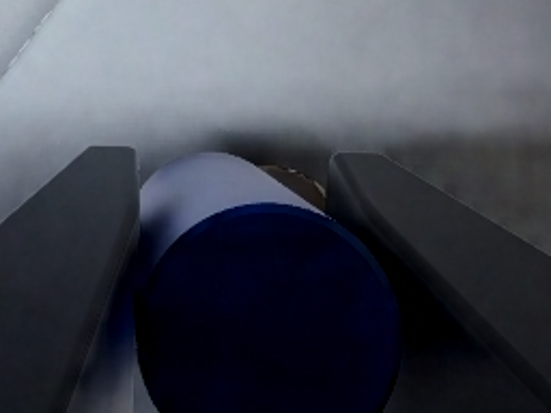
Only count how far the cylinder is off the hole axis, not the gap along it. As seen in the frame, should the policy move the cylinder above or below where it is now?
Below
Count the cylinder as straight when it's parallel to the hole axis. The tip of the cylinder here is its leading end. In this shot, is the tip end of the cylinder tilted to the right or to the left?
It's tilted to the left.
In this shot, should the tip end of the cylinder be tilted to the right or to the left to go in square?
It should be tilted to the right.
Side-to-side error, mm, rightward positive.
-5.7 mm
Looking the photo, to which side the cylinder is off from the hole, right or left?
Left
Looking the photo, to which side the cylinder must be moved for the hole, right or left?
Right
